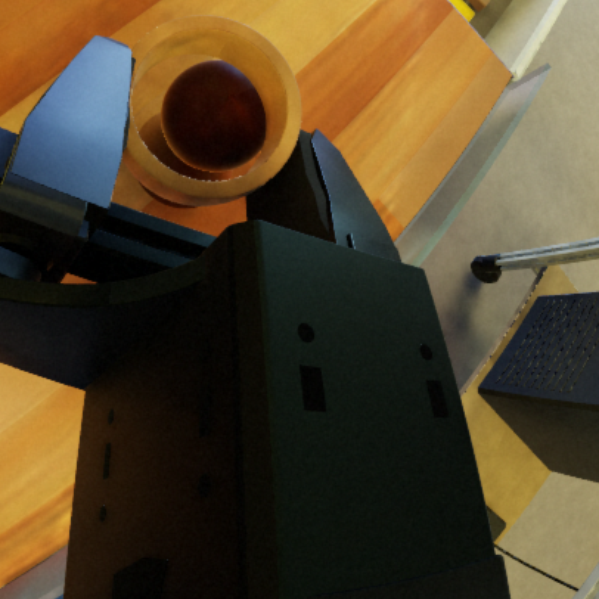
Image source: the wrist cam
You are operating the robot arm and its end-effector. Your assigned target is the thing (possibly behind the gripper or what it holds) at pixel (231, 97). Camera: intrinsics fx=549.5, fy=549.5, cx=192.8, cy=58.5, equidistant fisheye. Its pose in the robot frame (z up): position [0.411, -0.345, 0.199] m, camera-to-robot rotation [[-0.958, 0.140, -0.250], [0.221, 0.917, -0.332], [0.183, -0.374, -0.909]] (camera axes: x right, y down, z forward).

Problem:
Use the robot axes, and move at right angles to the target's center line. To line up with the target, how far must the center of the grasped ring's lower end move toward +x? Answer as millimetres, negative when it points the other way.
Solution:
-10.5

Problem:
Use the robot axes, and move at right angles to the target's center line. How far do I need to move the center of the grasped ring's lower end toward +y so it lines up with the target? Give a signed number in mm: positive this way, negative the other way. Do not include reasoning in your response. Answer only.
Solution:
-5.0

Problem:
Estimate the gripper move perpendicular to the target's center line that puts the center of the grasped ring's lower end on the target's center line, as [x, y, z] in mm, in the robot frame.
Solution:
[-10.5, -5.0, 0.0]

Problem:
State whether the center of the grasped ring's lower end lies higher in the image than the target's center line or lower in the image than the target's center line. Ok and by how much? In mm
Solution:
Lower, 7.2 mm

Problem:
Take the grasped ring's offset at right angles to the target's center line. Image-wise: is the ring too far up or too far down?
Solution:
Too far down

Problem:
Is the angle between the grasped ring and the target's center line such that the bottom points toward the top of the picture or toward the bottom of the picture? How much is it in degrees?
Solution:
Up, 1°

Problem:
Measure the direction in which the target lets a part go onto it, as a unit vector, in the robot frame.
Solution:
[0.00, 0.00, -1.00]

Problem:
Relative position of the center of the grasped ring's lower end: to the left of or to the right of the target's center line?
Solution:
Left

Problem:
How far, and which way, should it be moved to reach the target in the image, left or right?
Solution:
9.1 mm right
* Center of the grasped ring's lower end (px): [198, 120]
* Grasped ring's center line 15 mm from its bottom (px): [211, 102]
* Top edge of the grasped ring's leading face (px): [198, 40]
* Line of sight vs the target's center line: 23°
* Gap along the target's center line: 3.0 mm
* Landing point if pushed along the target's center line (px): [195, 123]
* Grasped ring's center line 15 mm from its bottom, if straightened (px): [211, 101]
